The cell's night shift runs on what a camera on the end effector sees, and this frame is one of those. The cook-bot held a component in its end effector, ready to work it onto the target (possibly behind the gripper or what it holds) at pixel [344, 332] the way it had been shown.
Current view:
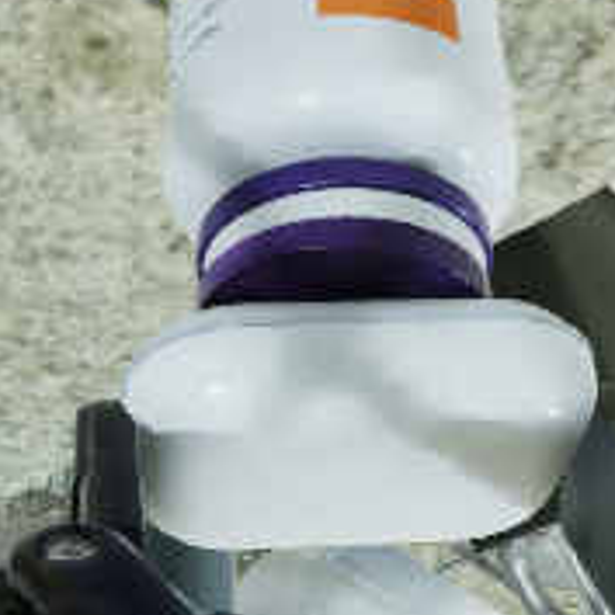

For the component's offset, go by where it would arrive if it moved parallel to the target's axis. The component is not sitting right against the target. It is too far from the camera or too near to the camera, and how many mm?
Too far from the camera, by 5.1 mm.
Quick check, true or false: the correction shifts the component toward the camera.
True
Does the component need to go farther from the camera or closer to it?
Closer to the camera, by 5.1 mm.
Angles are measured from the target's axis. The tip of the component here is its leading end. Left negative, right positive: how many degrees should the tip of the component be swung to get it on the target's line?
5°
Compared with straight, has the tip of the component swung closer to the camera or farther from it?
farther
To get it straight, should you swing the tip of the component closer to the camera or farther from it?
closer
